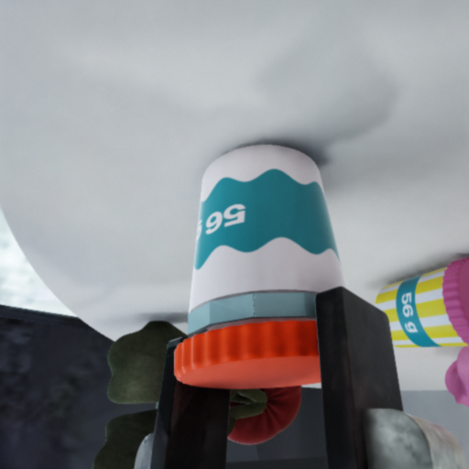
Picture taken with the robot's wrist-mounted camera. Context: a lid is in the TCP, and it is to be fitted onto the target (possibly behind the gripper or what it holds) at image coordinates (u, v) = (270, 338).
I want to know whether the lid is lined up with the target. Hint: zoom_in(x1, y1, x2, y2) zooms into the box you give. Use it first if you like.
zoom_in(160, 189, 440, 469)
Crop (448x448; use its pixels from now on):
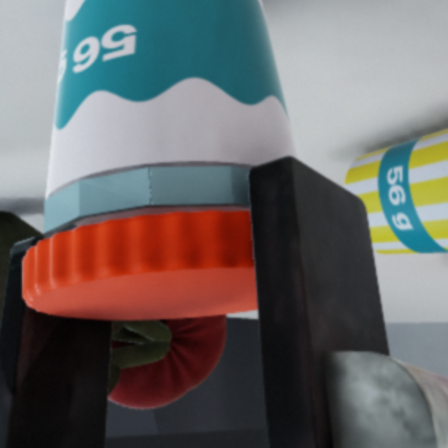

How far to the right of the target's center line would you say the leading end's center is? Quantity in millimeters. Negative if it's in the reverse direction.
-0.2

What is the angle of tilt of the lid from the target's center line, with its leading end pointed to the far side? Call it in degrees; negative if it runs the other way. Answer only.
0

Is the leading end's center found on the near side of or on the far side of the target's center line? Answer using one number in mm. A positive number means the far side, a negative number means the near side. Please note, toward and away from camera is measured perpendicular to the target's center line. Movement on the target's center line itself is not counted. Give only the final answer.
1.0

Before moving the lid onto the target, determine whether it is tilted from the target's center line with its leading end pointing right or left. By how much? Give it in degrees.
2 deg left

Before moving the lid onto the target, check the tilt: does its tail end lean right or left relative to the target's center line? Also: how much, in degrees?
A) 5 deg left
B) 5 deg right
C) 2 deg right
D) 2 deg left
C
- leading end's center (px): [175, 251]
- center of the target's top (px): [176, 240]
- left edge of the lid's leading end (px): [26, 261]
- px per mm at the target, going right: 5.9
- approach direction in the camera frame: [-0.02, -0.89, 0.45]
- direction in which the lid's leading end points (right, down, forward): [-0.05, -0.89, 0.46]
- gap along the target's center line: 1.7 mm
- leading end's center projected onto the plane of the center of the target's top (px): [175, 241]
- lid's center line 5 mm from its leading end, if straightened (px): [177, 281]
